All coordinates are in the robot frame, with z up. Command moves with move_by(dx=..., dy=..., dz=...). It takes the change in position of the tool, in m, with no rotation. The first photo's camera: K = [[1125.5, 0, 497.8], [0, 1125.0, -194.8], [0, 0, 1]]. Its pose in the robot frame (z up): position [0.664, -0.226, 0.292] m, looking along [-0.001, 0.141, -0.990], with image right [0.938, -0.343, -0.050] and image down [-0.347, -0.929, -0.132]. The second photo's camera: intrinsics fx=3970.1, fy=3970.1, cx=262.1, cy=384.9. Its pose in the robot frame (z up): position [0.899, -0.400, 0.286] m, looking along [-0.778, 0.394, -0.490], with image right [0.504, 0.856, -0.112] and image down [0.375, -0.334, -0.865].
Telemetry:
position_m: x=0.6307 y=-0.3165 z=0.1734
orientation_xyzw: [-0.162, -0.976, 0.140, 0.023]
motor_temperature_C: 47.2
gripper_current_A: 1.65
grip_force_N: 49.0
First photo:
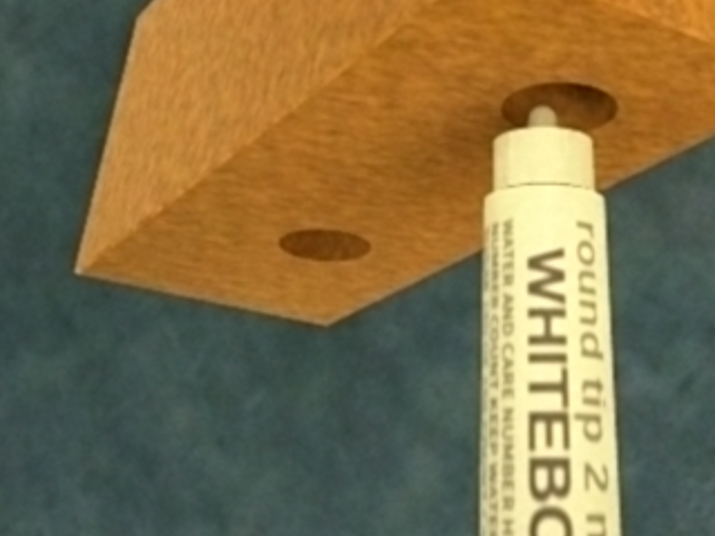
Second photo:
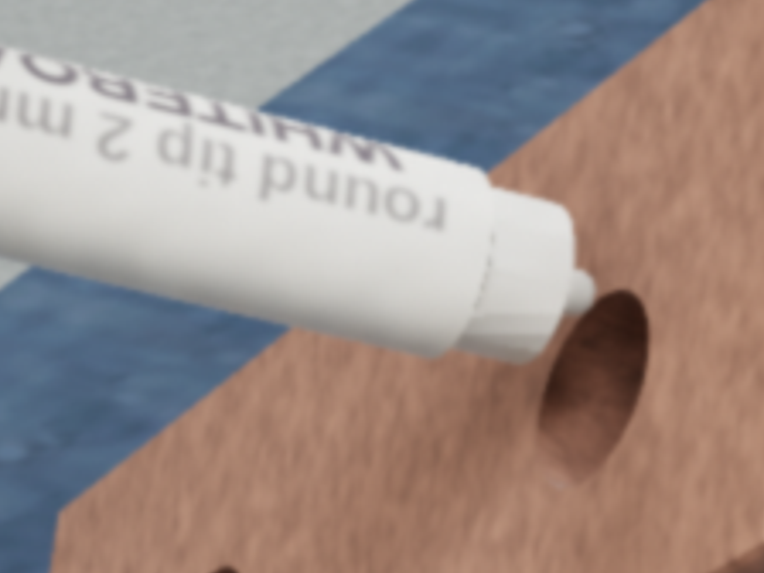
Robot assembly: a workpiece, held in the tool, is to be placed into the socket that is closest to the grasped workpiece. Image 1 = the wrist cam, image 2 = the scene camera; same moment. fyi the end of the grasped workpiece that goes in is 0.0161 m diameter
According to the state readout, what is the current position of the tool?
x=0.6307 y=-0.3165 z=0.1734

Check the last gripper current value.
1.65 A
